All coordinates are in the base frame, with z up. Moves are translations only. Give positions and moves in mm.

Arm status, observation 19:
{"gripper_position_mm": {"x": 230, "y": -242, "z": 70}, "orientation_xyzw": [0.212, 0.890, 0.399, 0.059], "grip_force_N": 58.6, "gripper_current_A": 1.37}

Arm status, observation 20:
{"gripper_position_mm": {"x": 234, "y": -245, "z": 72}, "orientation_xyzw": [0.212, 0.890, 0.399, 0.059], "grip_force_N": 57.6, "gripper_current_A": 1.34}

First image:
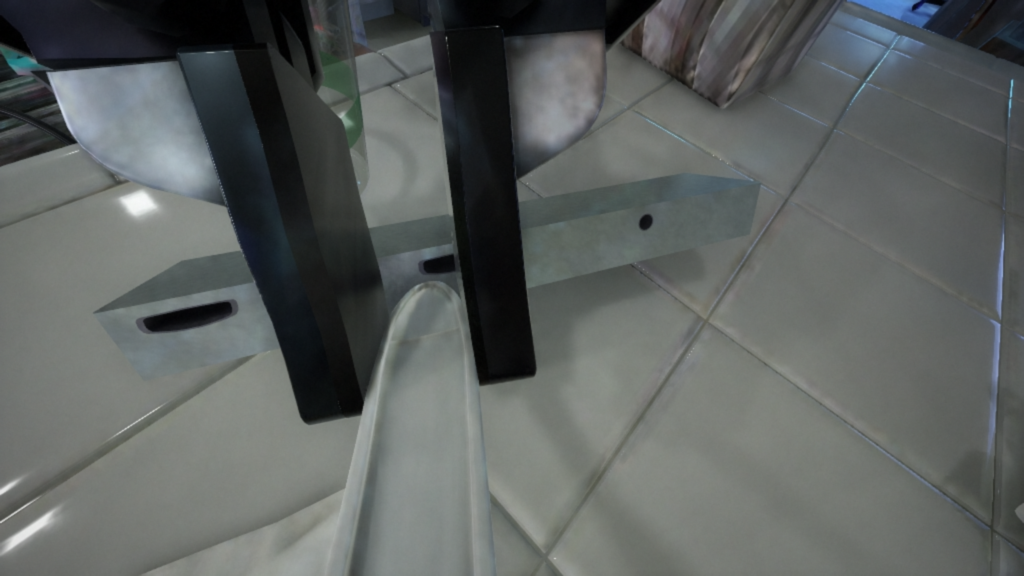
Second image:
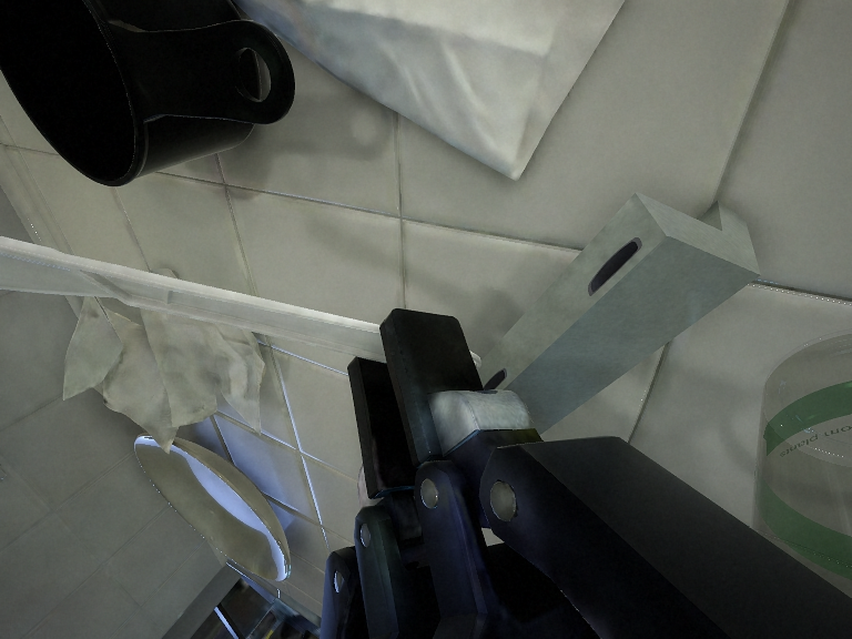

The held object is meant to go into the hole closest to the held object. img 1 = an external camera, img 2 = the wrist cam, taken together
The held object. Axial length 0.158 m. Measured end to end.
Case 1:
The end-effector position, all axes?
{"x": 234, "y": -245, "z": 72}

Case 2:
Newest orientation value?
[0.212, 0.890, 0.399, 0.059]

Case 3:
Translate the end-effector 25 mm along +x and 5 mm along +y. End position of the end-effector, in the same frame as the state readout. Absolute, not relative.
{"x": 259, "y": -240, "z": 72}
